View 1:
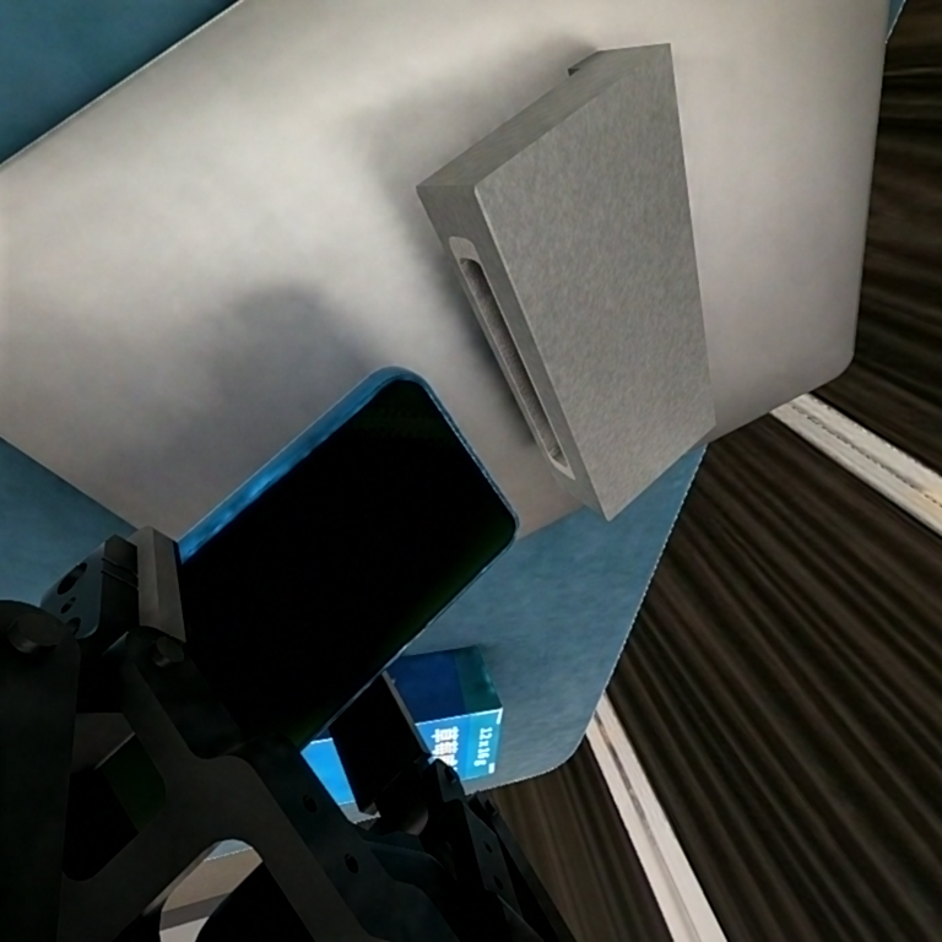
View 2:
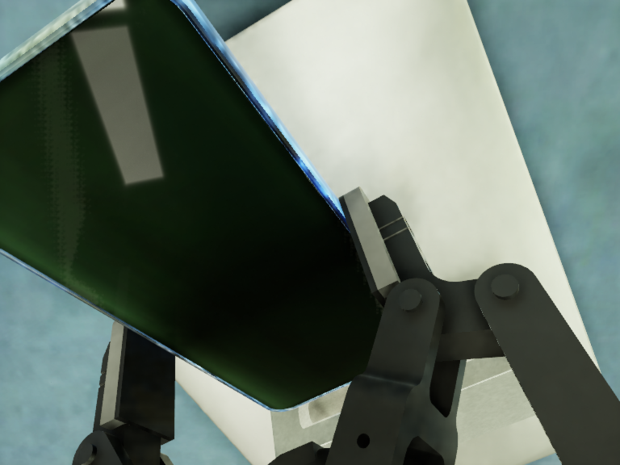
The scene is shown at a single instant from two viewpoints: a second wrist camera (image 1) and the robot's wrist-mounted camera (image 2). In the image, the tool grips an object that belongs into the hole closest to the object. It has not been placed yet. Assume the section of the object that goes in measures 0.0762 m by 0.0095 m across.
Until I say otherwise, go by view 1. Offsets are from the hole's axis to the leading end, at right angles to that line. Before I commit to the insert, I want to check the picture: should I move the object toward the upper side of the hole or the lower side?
Move it toward the upper side in the picture.
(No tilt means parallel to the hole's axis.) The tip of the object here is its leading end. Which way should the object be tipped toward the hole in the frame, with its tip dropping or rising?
dropping
